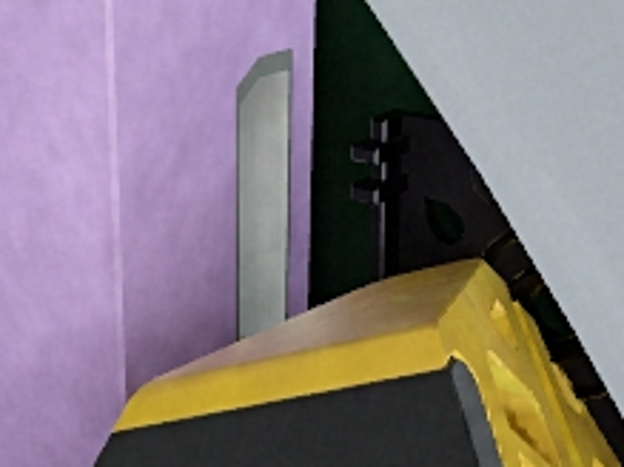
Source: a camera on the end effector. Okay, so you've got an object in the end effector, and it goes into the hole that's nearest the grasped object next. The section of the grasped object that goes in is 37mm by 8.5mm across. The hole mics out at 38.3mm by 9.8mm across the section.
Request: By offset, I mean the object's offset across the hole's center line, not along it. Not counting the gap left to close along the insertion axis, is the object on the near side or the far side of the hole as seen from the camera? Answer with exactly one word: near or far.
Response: near
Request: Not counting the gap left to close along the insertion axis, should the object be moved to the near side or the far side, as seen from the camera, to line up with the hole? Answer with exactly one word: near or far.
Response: far
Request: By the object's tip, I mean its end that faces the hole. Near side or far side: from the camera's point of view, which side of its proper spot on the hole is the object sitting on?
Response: Near side
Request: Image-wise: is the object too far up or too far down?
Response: Too far down
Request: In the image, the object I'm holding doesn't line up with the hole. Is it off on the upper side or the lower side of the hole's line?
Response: lower
